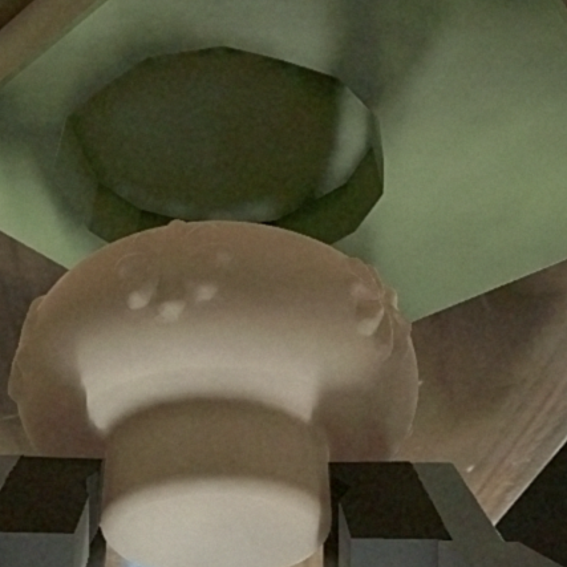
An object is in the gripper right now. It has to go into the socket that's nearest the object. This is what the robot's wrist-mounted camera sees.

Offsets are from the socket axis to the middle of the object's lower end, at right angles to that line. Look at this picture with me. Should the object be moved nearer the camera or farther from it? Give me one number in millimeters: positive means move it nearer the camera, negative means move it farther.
+5.2 mm
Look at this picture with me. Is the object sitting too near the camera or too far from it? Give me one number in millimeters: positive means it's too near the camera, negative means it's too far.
-5.2 mm
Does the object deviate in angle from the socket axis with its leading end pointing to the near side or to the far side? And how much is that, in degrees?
4° to the far side
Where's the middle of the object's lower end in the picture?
x=219, y=325
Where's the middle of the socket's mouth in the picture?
x=222, y=179
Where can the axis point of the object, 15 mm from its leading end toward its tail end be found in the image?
x=217, y=430
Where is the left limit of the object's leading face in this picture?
x=56, y=324
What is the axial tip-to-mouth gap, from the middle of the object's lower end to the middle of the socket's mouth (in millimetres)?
23.1
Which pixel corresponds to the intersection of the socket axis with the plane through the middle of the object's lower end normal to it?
x=221, y=305
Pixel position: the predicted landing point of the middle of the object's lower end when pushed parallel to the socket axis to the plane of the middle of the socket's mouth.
x=220, y=200
